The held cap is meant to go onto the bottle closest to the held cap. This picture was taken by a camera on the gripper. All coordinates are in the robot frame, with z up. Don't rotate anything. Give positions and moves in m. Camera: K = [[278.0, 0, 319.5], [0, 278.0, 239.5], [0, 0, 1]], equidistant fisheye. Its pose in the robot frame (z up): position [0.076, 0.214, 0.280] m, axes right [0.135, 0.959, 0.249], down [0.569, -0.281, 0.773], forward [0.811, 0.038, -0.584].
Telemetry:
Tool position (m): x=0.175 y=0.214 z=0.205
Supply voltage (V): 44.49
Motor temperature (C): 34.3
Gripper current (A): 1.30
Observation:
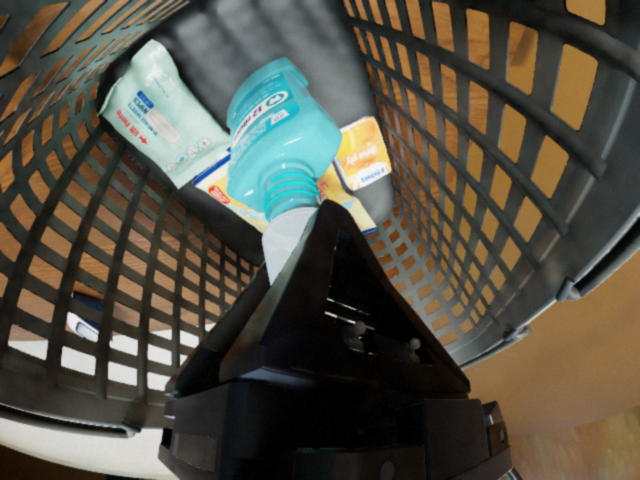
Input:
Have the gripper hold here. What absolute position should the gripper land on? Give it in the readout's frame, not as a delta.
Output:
x=0.175 y=0.214 z=0.205

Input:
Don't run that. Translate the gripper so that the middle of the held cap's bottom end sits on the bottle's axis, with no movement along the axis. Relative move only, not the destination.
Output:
x=0.003 y=0.000 z=0.000
